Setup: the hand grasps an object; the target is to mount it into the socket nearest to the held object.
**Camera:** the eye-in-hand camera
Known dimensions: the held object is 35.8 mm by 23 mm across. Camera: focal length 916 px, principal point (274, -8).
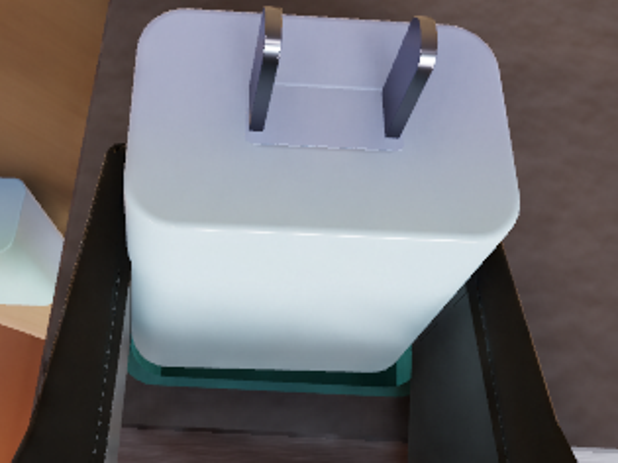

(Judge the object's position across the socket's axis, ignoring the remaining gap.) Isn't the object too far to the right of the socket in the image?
No

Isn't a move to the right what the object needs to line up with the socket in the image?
Yes

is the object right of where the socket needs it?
no

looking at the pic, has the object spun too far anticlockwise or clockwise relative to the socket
anticlockwise

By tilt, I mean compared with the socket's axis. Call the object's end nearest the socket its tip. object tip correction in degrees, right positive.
7

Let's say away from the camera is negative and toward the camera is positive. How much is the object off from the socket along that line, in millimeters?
+4 mm
